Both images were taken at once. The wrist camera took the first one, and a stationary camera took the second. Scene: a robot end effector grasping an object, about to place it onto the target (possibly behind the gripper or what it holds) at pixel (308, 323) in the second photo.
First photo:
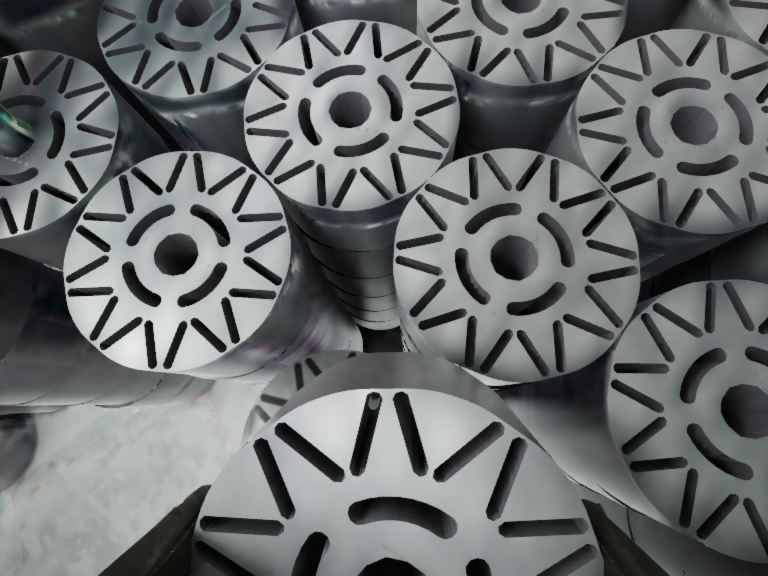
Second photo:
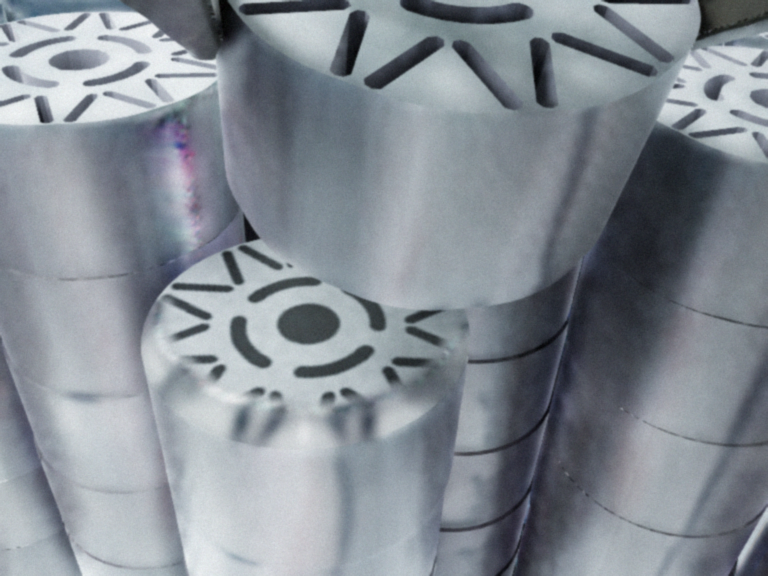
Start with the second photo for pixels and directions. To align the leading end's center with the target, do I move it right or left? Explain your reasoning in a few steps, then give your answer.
Leading end at (420, 156), target at (308, 323)
Gap along the axis ≈ 43.6 mm
Pushed straight on, it lands at (407, 325)
Its miss has a component of 98.8 px right
Scale that way ≈ 4.34 px/mm
Offset = 98.8 / 4.34 = 22.8 mm
=> left
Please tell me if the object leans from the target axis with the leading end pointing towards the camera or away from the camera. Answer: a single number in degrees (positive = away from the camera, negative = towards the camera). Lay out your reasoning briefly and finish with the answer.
If it were straight, the object would be seen about 62° from end-on
It's seen about 49° from end-on
Its tail end leans 62 - 49 = 13° towards the camera, so its leading end points away from the camera
=> 13
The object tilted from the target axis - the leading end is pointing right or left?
left
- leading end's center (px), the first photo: (395, 490)
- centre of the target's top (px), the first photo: (339, 450)
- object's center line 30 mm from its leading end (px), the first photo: (392, 560)
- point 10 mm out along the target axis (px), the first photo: (334, 454)
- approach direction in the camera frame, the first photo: [0.06, 0.24, 0.97]
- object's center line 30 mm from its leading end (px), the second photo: (445, 18)
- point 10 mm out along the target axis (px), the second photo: (307, 289)
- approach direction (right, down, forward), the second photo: [-0.04, 0.79, 0.61]
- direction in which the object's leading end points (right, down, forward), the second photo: [-0.10, 0.61, 0.78]
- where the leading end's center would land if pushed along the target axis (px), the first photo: (399, 465)
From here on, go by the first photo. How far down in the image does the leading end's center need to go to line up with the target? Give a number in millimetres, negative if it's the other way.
-4.7
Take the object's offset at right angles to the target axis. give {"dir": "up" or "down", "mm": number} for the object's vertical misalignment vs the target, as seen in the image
{"dir": "down", "mm": 4.7}
